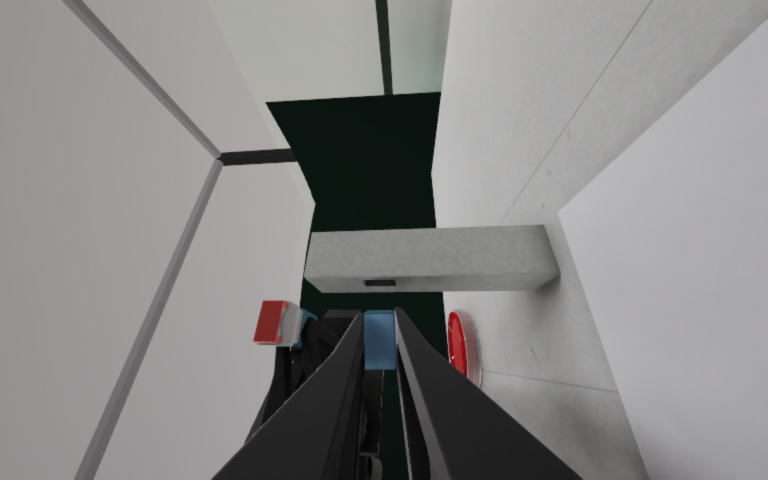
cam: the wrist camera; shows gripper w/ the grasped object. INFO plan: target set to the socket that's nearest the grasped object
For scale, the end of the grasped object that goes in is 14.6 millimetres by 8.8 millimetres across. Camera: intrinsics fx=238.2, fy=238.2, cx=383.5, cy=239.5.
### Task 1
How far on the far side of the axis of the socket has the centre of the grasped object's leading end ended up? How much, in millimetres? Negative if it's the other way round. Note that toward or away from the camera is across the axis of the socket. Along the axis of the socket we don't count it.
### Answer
-0.3

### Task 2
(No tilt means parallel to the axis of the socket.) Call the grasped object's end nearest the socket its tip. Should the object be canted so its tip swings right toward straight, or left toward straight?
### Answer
Right

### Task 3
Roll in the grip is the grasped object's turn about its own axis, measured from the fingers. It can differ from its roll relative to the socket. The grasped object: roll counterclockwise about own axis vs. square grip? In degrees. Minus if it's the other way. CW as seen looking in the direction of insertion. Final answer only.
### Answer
+6

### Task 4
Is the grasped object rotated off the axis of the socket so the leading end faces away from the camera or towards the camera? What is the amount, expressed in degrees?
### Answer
17° towards

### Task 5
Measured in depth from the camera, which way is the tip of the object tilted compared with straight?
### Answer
Toward the camera
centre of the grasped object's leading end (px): [379, 311]
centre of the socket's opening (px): [379, 283]
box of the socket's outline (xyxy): [361, 279, 396, 286]
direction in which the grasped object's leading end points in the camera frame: [-0.03, -0.98, 0.20]
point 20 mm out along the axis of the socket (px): [378, 326]
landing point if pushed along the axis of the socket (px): [379, 282]
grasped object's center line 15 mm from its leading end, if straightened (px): [378, 347]
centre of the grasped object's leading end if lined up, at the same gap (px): [378, 311]
